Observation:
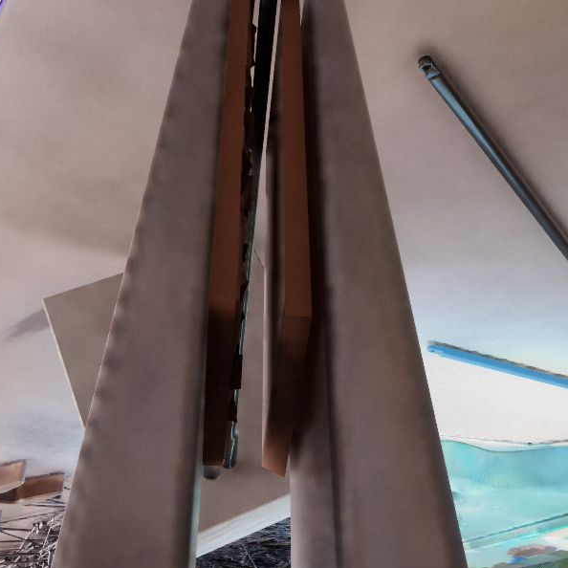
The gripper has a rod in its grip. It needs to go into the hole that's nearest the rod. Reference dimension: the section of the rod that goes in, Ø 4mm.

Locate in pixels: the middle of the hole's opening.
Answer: [210, 468]

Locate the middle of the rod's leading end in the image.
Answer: [227, 463]

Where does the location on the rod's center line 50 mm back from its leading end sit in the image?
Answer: [239, 329]

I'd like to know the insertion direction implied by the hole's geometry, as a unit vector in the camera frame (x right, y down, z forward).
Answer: [-0.06, 0.56, 0.82]

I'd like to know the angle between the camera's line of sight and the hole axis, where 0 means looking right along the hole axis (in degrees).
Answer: 17 degrees

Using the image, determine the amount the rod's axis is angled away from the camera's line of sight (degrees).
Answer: 26 degrees

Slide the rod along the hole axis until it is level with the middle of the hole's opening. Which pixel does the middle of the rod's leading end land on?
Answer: [227, 463]

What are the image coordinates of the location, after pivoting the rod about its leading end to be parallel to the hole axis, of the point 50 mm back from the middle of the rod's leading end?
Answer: [240, 371]

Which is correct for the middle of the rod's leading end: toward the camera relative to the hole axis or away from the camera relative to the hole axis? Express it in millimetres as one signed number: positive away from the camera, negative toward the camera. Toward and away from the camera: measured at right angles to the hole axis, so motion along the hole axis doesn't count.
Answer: 1.6

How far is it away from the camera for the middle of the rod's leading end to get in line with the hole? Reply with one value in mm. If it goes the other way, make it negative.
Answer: -1.6

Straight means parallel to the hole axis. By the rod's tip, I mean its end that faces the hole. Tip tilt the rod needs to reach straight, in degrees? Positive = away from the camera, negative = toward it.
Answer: +9°

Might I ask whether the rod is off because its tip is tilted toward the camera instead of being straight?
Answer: Yes

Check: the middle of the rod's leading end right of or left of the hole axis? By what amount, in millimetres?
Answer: Right, 3.5 mm
